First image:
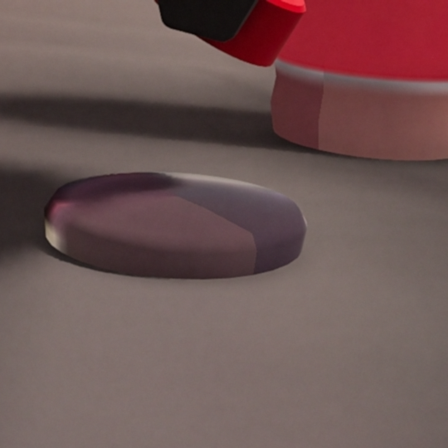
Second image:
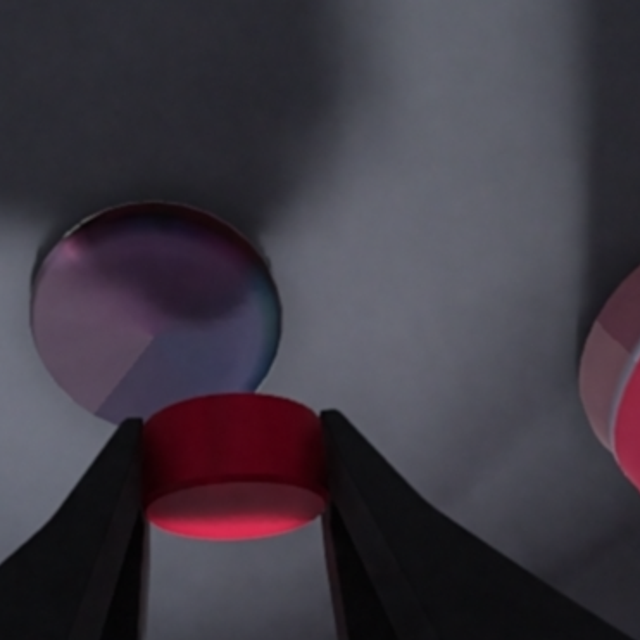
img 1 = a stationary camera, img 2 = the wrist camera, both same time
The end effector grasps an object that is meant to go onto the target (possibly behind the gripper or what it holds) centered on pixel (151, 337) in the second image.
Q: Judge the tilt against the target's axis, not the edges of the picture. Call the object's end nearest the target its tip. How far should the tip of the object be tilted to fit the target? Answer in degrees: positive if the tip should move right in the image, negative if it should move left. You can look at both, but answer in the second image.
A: +3°

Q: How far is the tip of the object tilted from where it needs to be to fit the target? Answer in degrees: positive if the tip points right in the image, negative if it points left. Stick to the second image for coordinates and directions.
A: -3°

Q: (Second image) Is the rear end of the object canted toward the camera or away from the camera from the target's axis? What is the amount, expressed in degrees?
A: 27 deg away

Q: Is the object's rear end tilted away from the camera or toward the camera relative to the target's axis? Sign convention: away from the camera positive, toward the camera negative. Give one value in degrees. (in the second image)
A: 27

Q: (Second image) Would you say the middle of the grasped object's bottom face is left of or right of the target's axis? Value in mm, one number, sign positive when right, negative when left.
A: 15.7
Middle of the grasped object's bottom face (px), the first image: (212, 26)
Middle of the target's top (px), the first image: (176, 196)
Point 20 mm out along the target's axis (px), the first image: (182, 100)
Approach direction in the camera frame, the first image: [-0.07, 0.93, 0.35]
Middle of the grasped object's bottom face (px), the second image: (232, 435)
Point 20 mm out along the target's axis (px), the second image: (143, 390)
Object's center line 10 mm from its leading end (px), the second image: (234, 491)
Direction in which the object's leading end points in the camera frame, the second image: [-0.03, -0.72, 0.69]
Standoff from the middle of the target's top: 33.4 mm
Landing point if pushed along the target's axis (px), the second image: (226, 338)
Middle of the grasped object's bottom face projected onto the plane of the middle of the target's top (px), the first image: (202, 181)
